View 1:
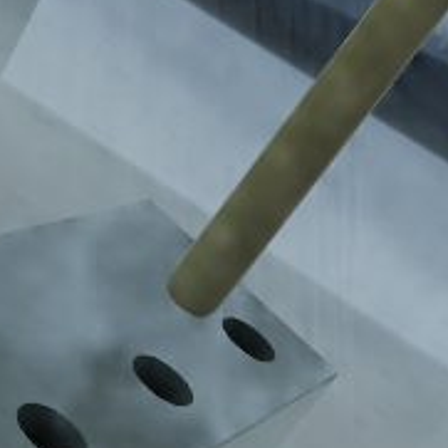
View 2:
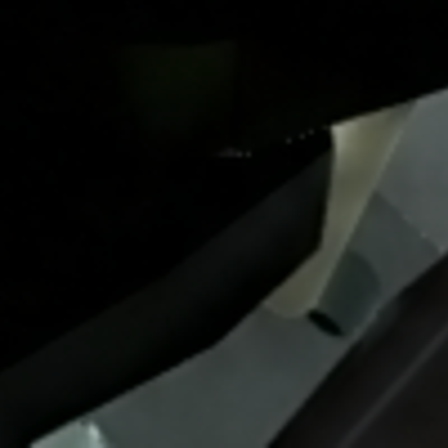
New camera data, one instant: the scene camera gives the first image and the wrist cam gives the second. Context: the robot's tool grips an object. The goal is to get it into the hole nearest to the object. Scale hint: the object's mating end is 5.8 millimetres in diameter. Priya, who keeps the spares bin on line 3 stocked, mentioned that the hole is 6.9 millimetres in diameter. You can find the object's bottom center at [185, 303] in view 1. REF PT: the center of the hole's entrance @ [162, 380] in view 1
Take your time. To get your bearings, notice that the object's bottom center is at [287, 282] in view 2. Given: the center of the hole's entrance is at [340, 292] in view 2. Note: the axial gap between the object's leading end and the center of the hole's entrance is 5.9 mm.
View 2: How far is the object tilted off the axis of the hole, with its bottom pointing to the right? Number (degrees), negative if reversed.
0
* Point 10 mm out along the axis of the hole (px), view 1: [223, 303]
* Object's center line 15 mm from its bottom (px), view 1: [275, 185]
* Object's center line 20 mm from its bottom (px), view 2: [310, 230]
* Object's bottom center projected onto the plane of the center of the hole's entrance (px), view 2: [280, 296]
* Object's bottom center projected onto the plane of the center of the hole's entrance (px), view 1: [151, 347]
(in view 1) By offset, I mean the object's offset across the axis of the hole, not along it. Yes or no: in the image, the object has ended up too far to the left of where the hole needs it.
Yes
